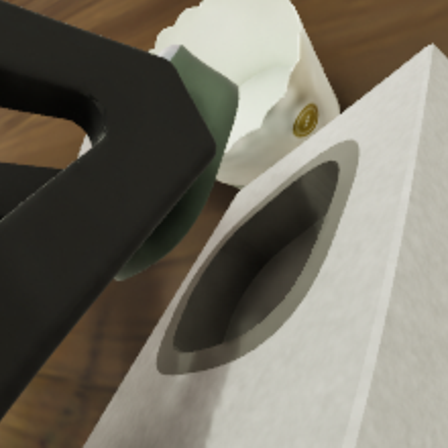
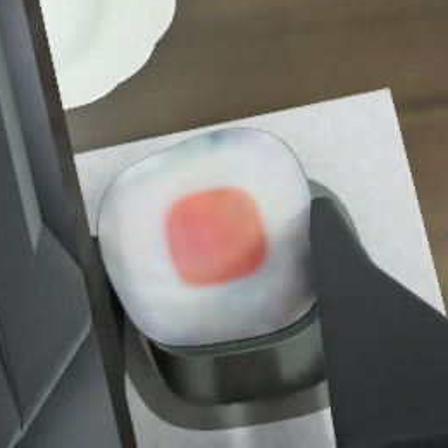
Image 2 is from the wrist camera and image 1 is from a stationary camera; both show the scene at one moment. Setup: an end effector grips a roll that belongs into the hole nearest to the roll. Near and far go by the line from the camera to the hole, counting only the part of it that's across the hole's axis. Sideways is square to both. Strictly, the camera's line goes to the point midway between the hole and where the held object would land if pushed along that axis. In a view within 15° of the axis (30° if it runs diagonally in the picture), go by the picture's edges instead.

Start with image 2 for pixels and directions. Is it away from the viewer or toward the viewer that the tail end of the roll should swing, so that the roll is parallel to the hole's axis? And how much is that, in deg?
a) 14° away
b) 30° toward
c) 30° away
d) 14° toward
a
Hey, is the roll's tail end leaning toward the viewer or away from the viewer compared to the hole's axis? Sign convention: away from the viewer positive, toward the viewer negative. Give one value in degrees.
-14
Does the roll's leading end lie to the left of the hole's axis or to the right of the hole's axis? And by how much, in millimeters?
0.3 mm left
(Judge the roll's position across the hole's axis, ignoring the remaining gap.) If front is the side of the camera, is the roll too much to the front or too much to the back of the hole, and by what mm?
Too much to the back, 1.5 mm.
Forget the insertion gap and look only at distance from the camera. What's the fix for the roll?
Move it toward the camera.
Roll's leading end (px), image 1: (176, 185)
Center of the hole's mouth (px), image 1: (252, 257)
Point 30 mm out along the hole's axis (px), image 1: (110, 129)
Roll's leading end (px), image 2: (225, 253)
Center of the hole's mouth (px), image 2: (246, 299)
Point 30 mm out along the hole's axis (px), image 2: (214, 224)
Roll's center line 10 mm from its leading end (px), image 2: (217, 240)
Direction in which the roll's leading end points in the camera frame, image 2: [0.05, 0.29, 0.96]
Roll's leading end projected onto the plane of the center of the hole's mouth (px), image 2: (242, 292)
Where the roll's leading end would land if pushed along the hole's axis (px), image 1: (254, 252)
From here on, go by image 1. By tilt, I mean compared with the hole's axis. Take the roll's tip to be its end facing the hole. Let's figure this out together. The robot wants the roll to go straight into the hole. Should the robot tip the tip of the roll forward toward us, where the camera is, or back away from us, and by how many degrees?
Forward toward us, 10 degrees.
